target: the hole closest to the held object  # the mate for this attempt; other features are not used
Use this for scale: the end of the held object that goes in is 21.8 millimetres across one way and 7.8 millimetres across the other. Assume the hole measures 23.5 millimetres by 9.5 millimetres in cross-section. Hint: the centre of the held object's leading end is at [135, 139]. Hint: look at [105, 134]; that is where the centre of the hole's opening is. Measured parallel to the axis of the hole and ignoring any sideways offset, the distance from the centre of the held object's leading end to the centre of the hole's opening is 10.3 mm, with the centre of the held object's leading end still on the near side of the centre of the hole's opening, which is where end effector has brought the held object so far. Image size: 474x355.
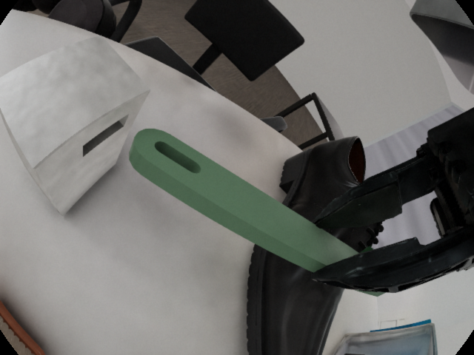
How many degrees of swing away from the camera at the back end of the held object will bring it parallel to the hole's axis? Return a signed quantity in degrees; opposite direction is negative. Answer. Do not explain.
6
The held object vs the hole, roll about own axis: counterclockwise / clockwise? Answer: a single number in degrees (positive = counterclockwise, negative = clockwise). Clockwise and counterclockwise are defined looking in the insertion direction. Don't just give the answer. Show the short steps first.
Across its leading end, its midline runs from [132, 147] to [138, 131]
Matched to the hole, that would run from [134, 145] to [136, 133]
So it's rolled about 17° clockwise
=> -17
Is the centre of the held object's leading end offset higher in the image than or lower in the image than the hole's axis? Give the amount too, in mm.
7.4 mm higher
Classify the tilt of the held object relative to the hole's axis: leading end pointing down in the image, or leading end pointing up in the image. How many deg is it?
13° down
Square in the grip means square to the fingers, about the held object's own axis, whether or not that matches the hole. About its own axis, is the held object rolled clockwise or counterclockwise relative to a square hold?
clockwise
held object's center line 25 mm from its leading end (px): [189, 173]
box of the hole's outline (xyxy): [82, 113, 129, 157]
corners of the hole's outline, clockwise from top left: [83, 145], [129, 113], [123, 126], [82, 157]
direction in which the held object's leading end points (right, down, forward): [-0.81, -0.52, -0.26]
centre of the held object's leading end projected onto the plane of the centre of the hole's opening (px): [119, 121]
